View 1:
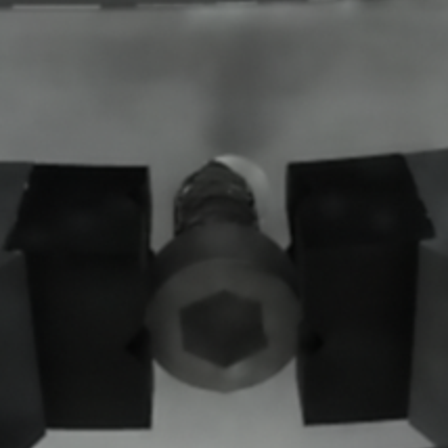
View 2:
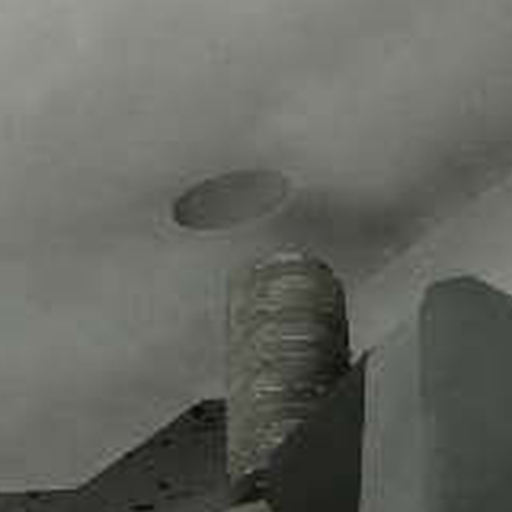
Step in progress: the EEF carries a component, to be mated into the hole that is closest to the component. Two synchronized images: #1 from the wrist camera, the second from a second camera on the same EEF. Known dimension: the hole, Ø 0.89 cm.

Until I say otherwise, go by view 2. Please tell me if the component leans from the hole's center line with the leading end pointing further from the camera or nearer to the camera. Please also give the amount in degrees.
21 deg further
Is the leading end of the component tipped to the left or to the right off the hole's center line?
Right
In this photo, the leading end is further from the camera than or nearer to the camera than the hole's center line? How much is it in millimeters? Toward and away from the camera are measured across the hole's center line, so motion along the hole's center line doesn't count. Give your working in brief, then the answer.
Leading end at (284, 292), hole at (232, 203)
Gap along the axis ≈ 8.9 mm
Pushed straight in, it lands at (255, 179)
Its miss has a component of 17.5 px nearer to the camera
Scale that way ≈ 6.04 px/mm
Offset = 17.5 / 6.04 = 2.9 mm
Answer: 2.9 mm nearer
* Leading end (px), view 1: (214, 201)
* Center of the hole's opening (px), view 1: (229, 195)
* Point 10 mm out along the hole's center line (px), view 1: (249, 196)
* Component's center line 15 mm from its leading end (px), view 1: (218, 261)
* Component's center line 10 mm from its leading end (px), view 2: (290, 409)
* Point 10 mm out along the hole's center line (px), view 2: (263, 327)
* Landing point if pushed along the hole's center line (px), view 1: (198, 199)
